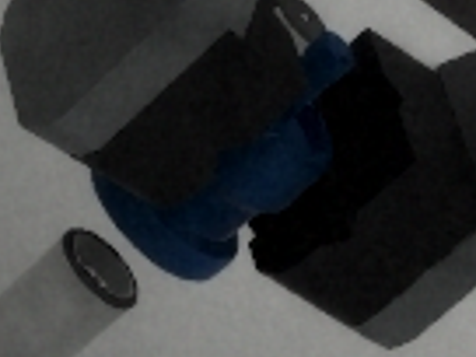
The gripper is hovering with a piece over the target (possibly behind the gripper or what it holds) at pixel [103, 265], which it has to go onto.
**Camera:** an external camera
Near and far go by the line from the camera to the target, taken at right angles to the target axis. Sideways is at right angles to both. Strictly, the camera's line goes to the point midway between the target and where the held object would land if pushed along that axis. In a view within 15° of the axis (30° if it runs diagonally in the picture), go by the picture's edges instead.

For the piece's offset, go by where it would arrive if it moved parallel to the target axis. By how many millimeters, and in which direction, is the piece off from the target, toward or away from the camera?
4 mm away from the camera

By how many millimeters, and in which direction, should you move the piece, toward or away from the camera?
4 mm toward the camera

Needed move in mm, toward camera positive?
4 mm
